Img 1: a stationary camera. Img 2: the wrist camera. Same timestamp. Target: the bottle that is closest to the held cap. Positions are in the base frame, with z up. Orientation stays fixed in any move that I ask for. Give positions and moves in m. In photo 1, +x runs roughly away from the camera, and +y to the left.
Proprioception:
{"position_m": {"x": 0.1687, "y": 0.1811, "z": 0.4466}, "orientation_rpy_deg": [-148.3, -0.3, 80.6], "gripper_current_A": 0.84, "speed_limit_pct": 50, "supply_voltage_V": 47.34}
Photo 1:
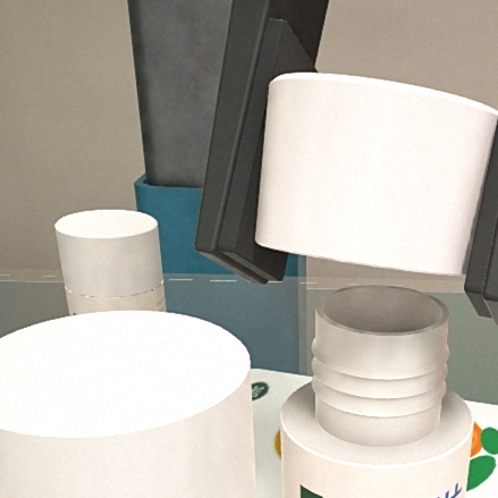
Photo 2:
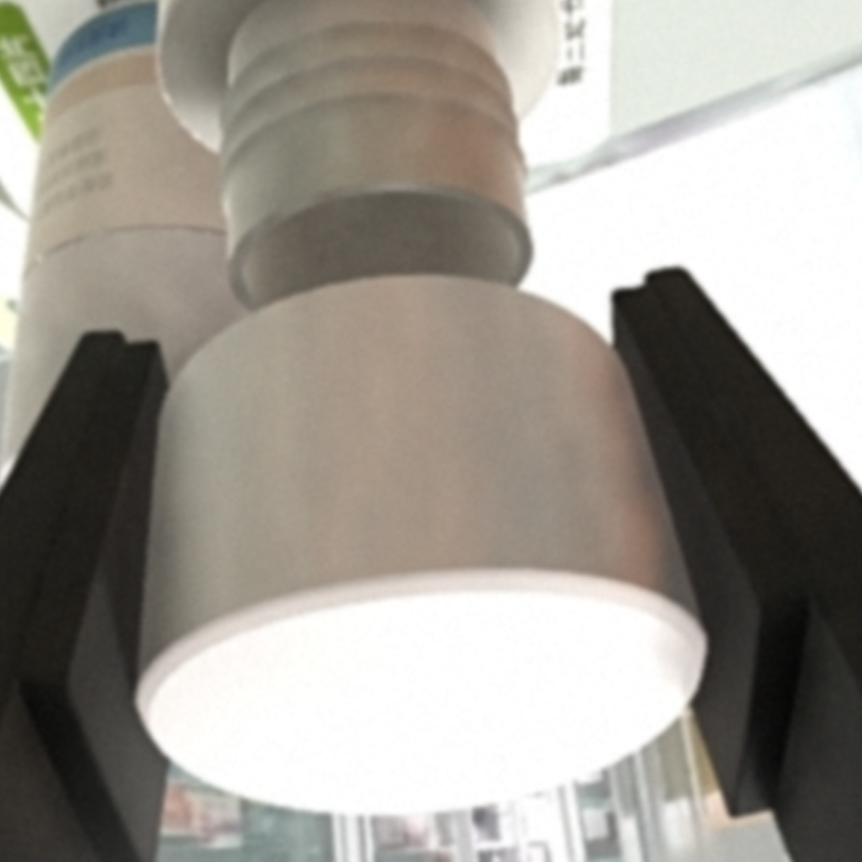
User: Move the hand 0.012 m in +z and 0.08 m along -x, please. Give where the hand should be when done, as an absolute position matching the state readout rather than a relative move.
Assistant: {"x": 0.0887, "y": 0.1811, "z": 0.4586}

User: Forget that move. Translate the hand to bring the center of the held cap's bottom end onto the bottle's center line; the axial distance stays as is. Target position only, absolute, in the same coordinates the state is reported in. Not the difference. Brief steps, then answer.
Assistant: Now at {"x": 0.1687, "y": 0.1811, "z": 0.4466}
Move by {"x": 0.0079, "y": -0.0015, "z": 0.0000}
x: 0.1687 + 0.0079 = 0.1766
y: 0.1811 - 0.0015 = 0.1796
z: 0.4466 + 0.0000 = 0.4466
Answer: {"x": 0.1766, "y": 0.1796, "z": 0.4466}

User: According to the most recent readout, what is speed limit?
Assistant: 50%
